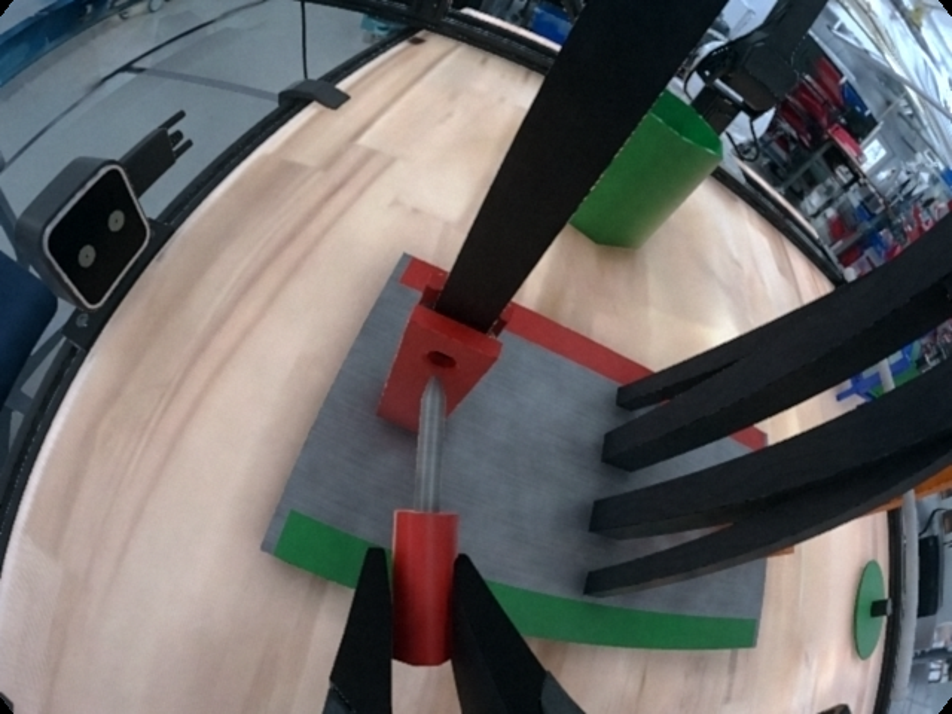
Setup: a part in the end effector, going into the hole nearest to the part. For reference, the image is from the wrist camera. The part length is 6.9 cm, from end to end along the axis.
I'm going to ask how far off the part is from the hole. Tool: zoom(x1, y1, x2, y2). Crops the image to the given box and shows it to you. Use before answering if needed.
zoom(260, 290, 470, 500)
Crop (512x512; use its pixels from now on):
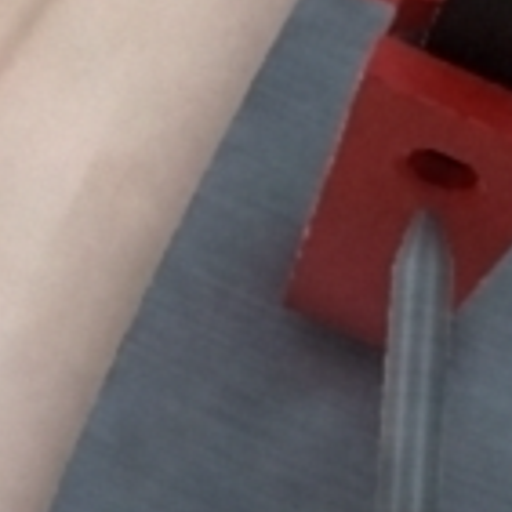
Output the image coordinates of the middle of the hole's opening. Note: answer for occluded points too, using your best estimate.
[439, 177]
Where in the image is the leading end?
[428, 210]
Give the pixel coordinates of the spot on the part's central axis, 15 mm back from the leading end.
[417, 357]
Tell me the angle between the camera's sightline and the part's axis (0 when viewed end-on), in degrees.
73
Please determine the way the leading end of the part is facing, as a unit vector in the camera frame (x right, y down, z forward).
[0.04, -0.94, 0.35]
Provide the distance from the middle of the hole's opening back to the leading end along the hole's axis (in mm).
2.9
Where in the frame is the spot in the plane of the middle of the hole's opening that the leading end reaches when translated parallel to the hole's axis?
[437, 186]
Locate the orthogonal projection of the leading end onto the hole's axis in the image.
[430, 201]
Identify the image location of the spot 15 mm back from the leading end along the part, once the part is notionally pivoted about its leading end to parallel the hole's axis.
[378, 342]
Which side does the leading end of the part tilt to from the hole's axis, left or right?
Left
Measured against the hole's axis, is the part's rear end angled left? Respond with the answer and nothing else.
No
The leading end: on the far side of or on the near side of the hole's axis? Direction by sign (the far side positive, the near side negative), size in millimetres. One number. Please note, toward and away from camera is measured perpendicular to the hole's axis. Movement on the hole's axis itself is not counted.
2.1
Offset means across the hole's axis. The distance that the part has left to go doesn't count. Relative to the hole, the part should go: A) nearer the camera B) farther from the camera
A
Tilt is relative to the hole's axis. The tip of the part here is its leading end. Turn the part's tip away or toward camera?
away
